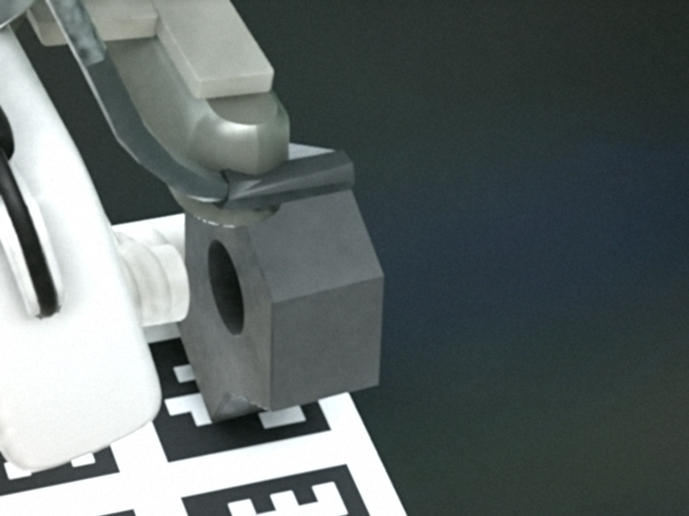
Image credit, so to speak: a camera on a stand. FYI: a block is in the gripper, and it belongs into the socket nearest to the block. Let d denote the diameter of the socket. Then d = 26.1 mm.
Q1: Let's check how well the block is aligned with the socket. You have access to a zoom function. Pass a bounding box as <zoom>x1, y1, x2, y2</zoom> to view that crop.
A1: <zoom>100, 210, 370, 480</zoom>
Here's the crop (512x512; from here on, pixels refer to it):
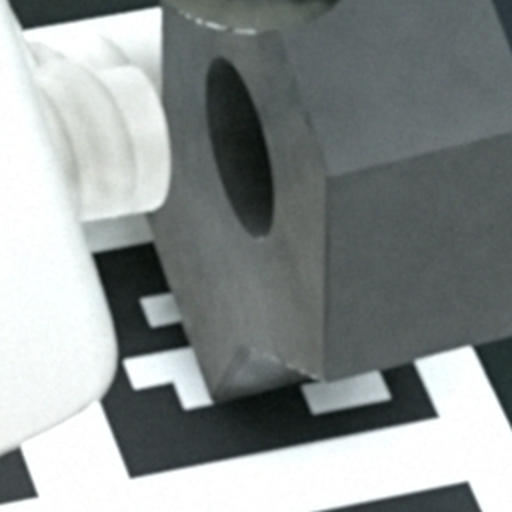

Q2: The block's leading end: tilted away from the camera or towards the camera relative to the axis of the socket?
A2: Away

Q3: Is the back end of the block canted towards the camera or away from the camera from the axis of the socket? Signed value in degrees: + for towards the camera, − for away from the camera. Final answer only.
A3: +4

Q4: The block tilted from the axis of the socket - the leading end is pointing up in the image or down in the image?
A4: Down

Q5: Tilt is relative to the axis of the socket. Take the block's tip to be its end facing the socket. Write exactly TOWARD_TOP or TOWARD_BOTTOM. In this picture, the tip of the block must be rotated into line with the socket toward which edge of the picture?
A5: TOWARD_TOP

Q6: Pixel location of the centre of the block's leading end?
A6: (144,137)

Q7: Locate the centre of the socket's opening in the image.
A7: (239,148)

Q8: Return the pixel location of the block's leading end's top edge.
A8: (132,65)

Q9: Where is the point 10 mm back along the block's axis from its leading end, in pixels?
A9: (76,147)

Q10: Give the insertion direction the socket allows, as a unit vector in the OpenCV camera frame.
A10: [0.92, -0.22, 0.33]

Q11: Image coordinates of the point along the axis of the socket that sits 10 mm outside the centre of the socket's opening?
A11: (171,164)

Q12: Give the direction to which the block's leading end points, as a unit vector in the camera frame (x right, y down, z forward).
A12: [0.90, -0.14, 0.40]

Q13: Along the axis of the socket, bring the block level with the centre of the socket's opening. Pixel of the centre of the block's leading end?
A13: (232,116)

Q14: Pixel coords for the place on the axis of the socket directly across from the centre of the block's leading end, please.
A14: (151,169)

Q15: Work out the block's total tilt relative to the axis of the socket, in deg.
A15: 6
